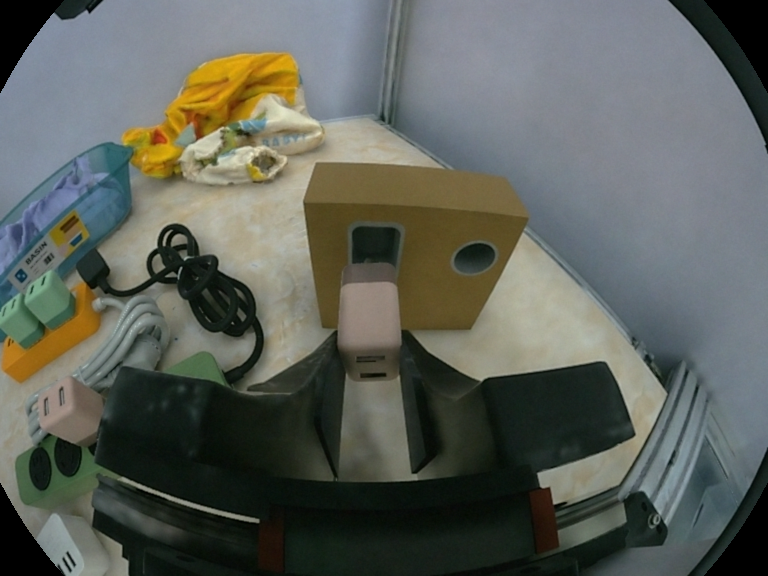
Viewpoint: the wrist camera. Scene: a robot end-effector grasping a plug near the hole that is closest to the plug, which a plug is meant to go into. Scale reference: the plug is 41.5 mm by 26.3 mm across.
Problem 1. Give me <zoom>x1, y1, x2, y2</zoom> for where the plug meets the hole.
<zoom>240, 180, 480, 420</zoom>
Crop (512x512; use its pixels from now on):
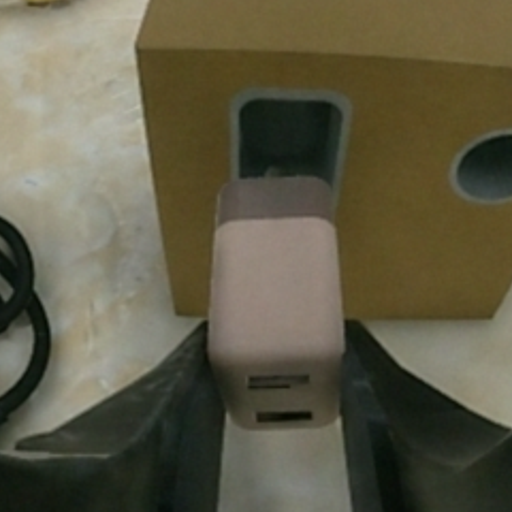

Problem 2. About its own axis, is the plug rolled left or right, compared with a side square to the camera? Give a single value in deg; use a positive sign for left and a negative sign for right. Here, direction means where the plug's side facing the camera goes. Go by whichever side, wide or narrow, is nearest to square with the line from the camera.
+3

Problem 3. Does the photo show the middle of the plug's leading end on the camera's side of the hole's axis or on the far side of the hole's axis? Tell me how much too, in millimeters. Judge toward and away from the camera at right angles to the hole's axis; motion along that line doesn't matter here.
far side, 1.1 mm

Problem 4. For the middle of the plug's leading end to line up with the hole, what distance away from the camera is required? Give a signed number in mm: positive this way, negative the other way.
-1.1

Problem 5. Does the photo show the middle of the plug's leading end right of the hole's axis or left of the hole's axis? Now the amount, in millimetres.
left, 2.6 mm

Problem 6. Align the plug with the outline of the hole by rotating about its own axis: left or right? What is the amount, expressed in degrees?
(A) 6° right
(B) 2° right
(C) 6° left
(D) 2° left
A

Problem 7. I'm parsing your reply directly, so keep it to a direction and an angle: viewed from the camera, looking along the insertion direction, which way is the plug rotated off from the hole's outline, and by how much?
counterclockwise 6°

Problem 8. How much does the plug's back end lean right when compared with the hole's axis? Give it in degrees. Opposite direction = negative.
0

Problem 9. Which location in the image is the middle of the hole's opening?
(287, 159)

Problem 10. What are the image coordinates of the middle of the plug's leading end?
(278, 183)

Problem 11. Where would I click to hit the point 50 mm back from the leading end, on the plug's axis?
(280, 350)

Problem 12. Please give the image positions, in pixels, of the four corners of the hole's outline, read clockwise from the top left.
(238, 97), (345, 101), (328, 211), (238, 208)

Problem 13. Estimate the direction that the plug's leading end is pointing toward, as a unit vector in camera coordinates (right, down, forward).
[-0.04, -0.78, 0.63]

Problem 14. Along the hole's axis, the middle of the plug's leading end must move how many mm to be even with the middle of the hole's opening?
8.2 mm

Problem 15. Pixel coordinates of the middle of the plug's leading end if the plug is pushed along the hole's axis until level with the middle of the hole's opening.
(278, 162)
